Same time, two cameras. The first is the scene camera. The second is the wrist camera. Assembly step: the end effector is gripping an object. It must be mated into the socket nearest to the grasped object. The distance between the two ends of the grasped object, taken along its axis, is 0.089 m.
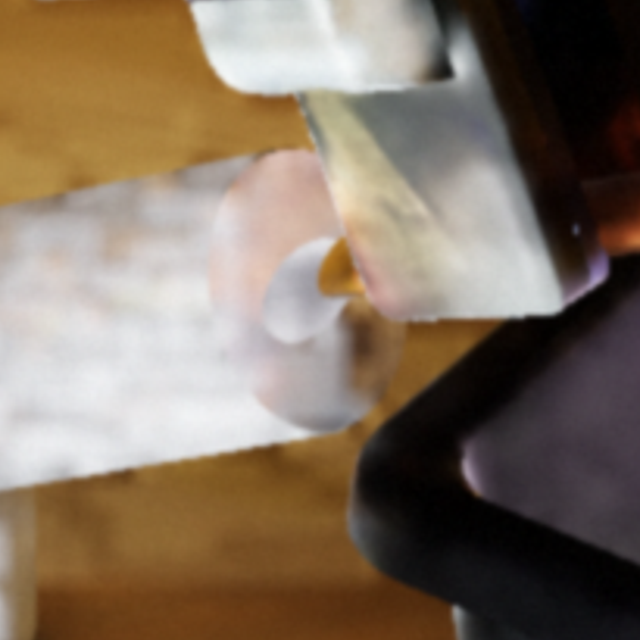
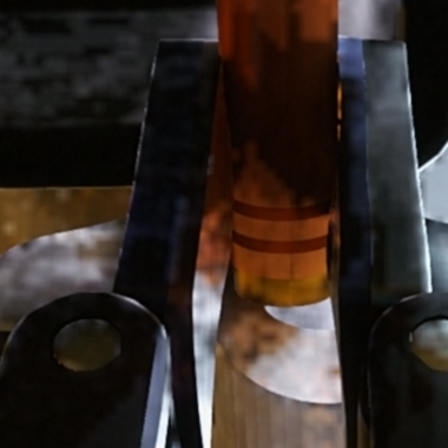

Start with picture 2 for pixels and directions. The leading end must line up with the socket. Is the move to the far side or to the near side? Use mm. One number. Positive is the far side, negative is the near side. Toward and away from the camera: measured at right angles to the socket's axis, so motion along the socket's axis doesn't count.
0
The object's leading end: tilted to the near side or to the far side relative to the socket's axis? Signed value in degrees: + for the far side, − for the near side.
-1
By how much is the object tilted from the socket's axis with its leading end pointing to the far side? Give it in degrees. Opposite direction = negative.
-1
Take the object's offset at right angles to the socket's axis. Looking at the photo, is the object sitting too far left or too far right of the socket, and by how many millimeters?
Too far left, 4 mm
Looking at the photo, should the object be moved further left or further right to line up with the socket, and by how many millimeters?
Further right, 4 mm
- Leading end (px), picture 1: (350, 262)
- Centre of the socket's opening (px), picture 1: (309, 290)
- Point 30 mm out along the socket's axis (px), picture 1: (552, 244)
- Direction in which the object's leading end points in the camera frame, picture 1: [-0.72, 0.12, 0.68]
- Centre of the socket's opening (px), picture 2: (325, 301)
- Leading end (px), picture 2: (286, 290)
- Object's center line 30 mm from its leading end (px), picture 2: (279, 85)
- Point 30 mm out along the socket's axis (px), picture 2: (323, 101)
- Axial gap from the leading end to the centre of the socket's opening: 2 mm
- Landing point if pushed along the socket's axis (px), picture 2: (286, 302)
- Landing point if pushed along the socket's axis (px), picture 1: (334, 265)
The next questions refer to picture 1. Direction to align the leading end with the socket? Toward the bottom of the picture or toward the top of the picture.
Down
